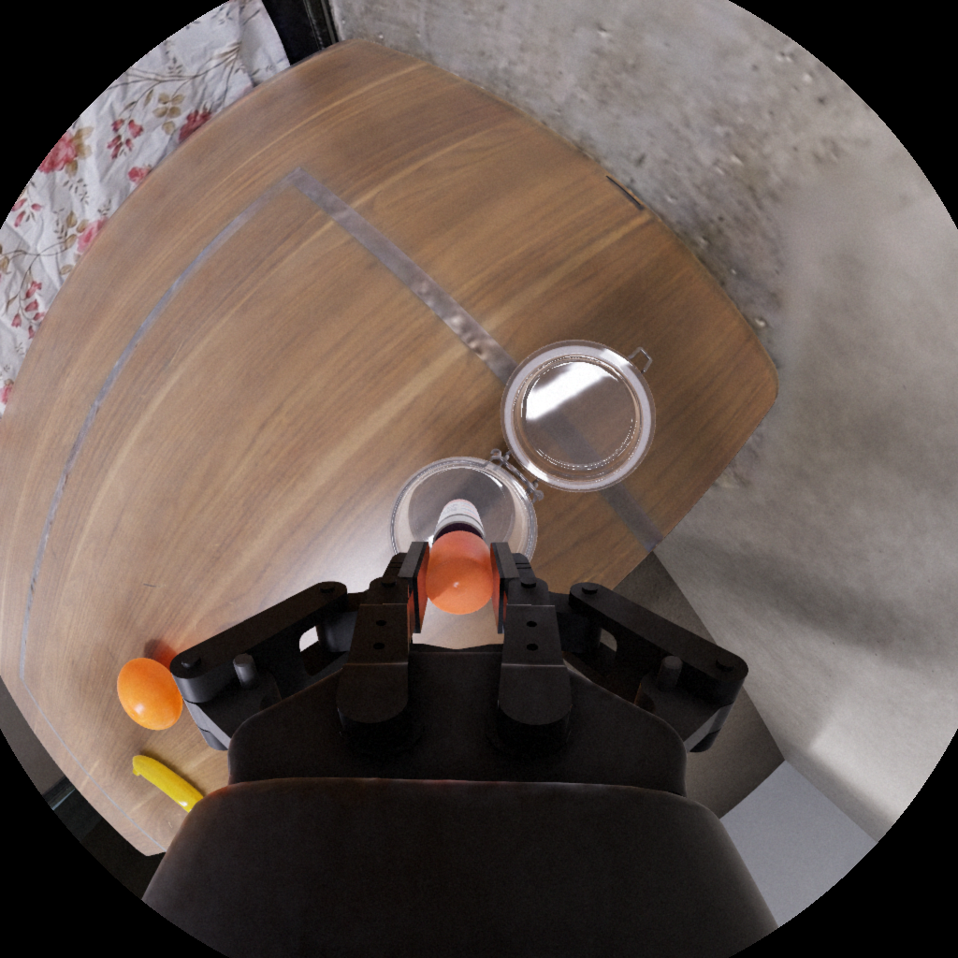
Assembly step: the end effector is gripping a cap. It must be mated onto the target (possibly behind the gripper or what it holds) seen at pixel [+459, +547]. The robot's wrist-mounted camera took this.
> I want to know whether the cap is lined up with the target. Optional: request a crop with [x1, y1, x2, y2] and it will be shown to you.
[390, 490, 510, 610]
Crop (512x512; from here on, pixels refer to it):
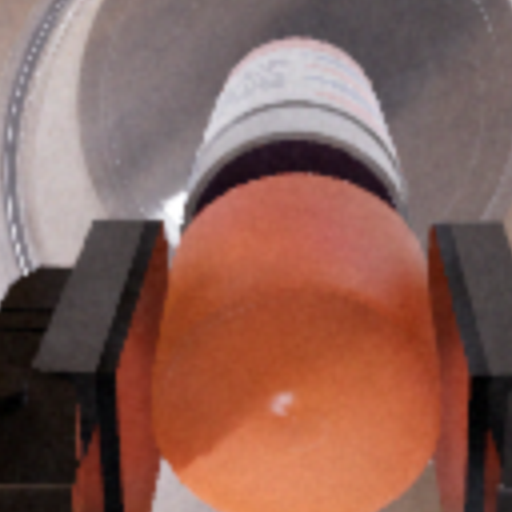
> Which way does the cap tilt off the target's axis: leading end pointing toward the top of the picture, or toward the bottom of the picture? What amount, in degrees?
Up, 13 deg
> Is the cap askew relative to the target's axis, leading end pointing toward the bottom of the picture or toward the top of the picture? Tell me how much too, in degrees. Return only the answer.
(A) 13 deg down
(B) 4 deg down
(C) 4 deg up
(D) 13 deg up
D
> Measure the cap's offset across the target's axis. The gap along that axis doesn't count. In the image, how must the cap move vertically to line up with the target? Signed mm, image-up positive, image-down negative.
+3.9 mm
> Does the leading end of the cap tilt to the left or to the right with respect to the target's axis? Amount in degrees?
Right, 1 deg
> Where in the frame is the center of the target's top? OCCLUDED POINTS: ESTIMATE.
[295, 246]
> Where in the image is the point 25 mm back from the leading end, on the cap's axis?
[296, 418]
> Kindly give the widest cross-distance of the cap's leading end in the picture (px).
262 px
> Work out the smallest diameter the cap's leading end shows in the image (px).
230 px
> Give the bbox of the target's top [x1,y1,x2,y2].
[178, 130, 413, 357]
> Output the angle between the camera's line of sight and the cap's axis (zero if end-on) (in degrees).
27 deg
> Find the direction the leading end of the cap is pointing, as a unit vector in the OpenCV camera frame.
[-0.04, -0.26, 0.97]
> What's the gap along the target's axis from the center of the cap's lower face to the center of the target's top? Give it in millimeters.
Hard to tell from nearly end-on: about 0 to 13 mm. A look from the side would help.
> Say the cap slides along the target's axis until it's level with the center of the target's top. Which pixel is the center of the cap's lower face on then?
[299, 282]
